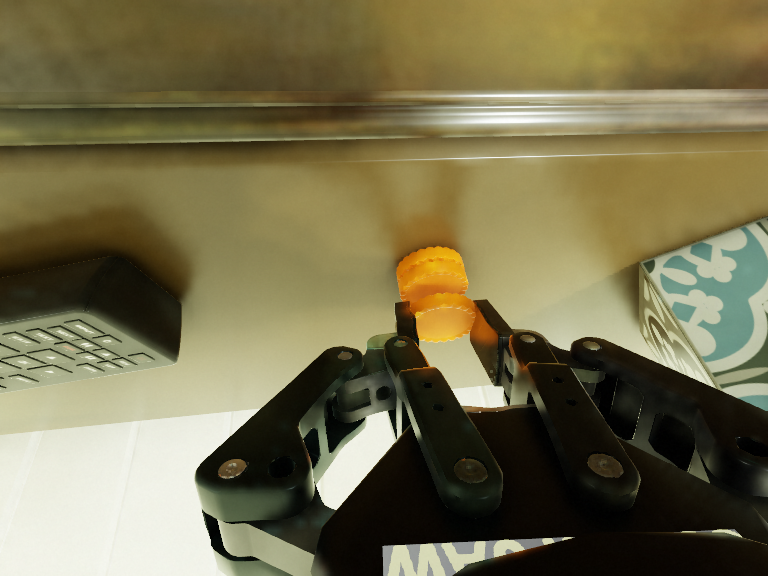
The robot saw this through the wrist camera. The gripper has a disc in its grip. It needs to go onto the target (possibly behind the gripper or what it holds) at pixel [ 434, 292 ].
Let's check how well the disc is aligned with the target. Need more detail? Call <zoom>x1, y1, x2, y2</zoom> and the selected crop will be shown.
<zoom>350, 230, 500, 380</zoom>
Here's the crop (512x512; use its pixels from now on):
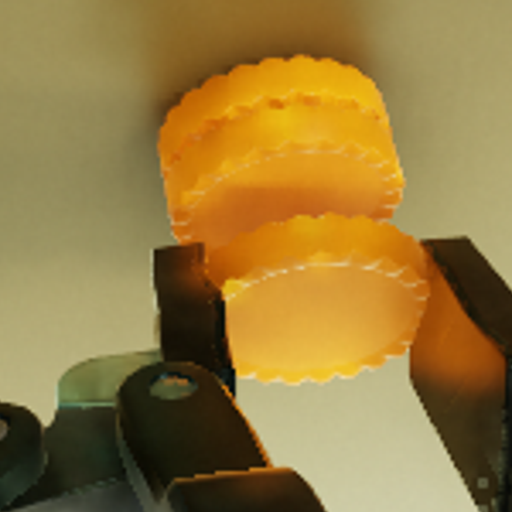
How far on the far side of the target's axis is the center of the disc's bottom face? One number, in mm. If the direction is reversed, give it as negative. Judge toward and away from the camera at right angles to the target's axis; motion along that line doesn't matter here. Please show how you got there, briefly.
Leading end at (307,283), target at (288,212)
Gap along the axis ≈ 9.5 mm
Pushed straight on, it lands at (294,223)
Its miss has a component of 11.9 px away from the camera
Scale that way ≈ 3.7 px/mm
Offset = 11.9 / 3.7 = 3.2 mm
Answer: 3.2
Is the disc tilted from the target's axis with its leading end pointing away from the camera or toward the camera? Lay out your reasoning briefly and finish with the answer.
If it were straight, the disc would be seen about 62° from end-on
It's seen about 57° from end-on
Its rear end leans 62 - 57 = 5° toward the camera, so its leading end points away from the camera
Answer: away
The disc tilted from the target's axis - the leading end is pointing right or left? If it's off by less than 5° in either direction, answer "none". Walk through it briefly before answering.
Leading end at (307,283)
10 mm back along its center line: (318,347)
If it were straight, that would be at (323,349)
The difference has a component of 4.5 px left
At about 7.78 px/mm, that's 4.5 / 7.78 = 0.6 mm
Its rear end leans asin(0.6 / 10) = 3° that way, so its leading end points right
Answer: none
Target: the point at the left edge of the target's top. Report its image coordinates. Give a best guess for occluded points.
(173,238)
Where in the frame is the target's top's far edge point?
(301,267)
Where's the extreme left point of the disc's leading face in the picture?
(191,302)
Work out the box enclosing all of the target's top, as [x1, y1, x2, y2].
[172, 143, 404, 271]
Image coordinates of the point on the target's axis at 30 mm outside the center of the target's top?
(335,416)
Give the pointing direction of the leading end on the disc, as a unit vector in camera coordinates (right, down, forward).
[-0.04, -0.79, 0.61]
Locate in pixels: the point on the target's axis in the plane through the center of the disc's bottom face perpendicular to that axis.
(302,272)
